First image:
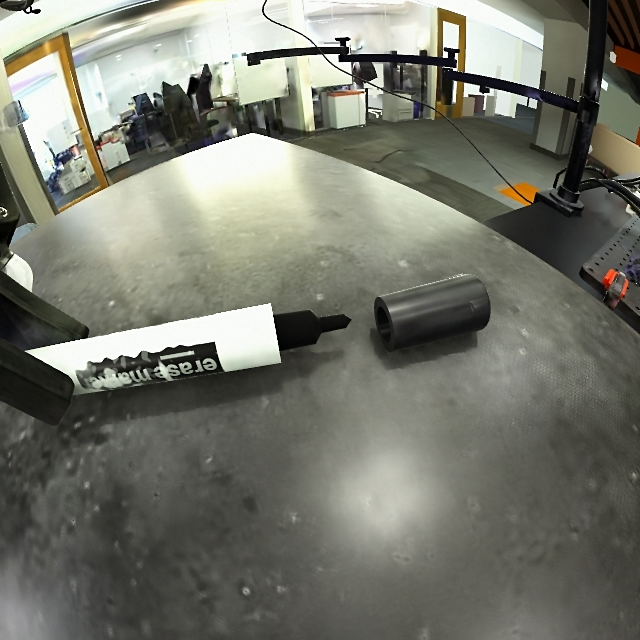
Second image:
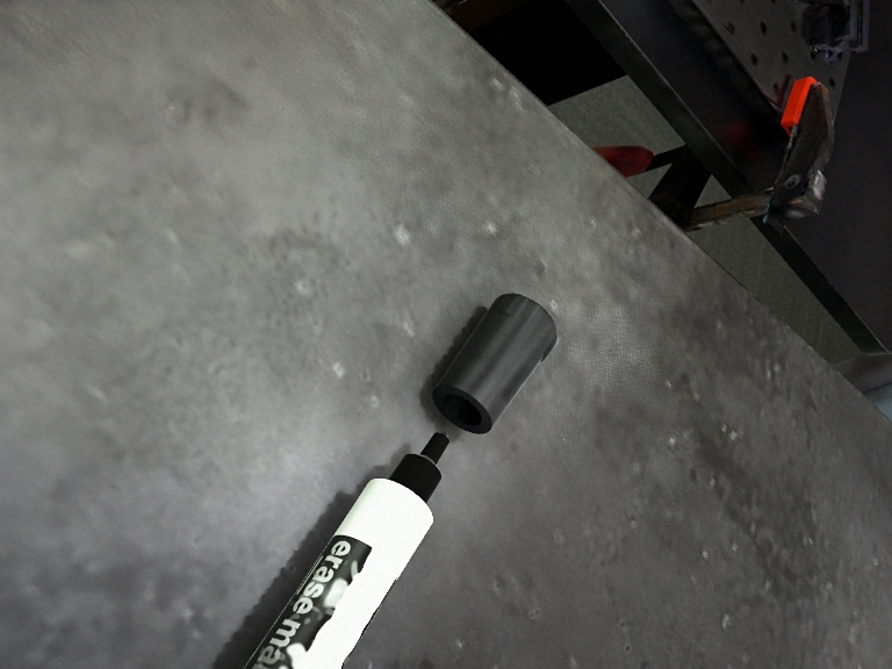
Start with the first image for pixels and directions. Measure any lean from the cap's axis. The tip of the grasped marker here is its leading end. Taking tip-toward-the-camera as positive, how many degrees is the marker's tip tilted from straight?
-3 degrees
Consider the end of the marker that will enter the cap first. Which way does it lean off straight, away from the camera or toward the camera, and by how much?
Away from the camera, 3°
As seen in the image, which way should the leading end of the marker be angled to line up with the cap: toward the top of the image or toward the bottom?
top
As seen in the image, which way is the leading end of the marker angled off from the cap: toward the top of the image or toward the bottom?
bottom
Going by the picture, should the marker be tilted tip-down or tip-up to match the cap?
tip-up
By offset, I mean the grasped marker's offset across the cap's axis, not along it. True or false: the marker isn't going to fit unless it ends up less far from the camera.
False
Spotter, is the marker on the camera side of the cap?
Yes
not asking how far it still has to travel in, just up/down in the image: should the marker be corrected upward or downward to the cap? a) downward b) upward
a
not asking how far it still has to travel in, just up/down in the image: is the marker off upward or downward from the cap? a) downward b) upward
b
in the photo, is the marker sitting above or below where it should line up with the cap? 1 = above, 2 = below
1
